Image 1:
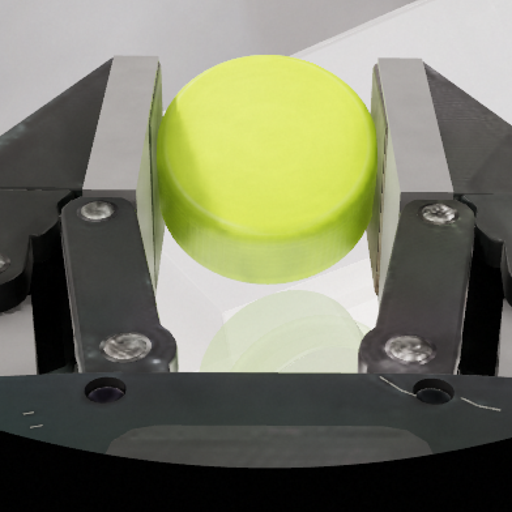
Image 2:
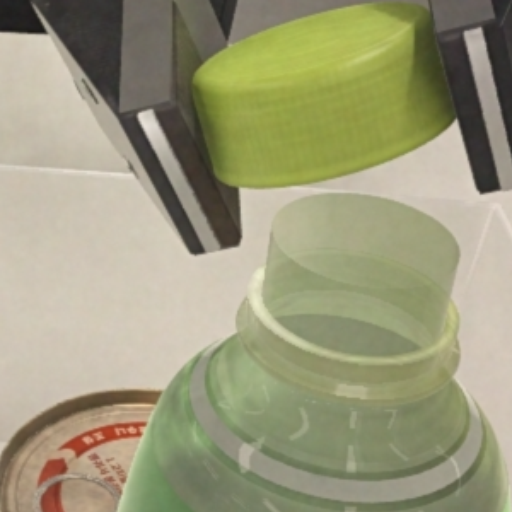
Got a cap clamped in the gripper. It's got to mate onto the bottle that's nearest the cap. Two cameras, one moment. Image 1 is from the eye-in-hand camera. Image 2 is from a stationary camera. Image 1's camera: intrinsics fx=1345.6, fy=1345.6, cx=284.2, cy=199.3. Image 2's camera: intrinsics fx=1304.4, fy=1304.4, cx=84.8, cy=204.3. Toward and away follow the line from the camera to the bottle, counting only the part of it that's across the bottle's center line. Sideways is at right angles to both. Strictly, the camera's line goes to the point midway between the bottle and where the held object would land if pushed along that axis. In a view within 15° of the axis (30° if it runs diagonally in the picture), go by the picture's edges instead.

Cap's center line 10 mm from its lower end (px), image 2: (312, 59)
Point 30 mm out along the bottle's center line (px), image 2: (403, 33)
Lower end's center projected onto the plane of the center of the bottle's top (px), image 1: (322, 271)
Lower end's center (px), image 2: (334, 137)
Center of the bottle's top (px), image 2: (364, 237)
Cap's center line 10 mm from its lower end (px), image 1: (267, 148)
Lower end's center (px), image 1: (267, 188)
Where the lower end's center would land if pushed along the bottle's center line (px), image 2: (308, 286)
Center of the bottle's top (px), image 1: (278, 365)
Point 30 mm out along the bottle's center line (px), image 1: (188, 252)
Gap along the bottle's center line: 21 mm
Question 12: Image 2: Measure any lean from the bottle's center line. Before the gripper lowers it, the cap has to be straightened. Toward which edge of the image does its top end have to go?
Right
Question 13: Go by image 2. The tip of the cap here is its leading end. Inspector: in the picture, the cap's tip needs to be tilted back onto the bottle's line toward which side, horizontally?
Left
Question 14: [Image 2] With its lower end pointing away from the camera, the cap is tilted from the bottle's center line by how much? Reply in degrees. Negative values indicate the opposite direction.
-6
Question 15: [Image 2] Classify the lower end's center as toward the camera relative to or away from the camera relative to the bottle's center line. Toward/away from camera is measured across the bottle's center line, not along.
Toward
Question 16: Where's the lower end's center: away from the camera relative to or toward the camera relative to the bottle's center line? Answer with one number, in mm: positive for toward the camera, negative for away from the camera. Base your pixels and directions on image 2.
15
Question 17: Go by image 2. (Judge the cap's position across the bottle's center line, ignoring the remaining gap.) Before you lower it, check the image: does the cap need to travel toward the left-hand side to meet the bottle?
No
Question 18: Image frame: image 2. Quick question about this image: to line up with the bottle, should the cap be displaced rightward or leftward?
It should be displaced rightward.
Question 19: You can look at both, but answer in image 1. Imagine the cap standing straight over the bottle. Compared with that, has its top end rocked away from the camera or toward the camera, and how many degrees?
Toward the camera, 18 degrees.
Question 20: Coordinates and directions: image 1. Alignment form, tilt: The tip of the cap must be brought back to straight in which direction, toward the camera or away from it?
The tip must be brought back 18° toward the camera.
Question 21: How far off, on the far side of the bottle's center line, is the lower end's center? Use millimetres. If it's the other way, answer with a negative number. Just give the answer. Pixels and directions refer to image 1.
9
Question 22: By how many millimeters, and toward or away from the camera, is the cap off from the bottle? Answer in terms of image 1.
9 mm away from the camera.
